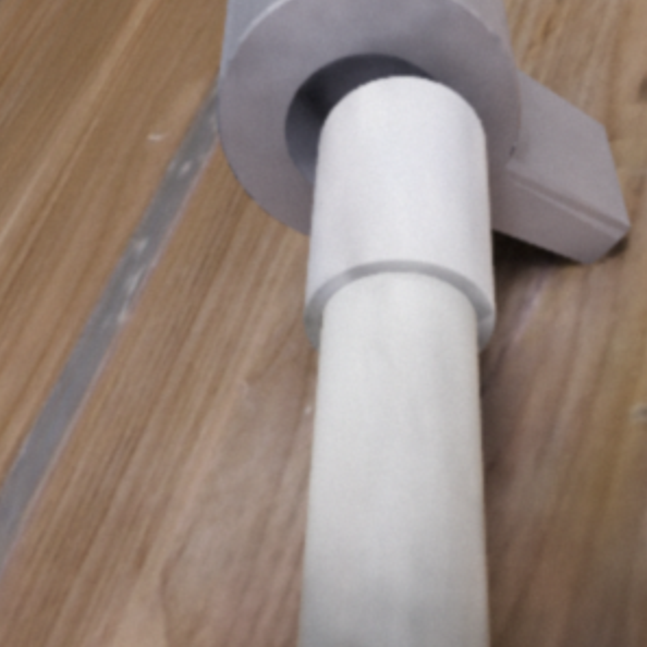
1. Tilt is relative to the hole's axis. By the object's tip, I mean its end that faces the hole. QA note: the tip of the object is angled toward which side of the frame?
Right

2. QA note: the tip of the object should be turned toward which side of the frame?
Left

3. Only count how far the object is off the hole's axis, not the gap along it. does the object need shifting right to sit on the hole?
no

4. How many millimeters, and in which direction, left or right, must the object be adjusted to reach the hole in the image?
6.4 mm, left
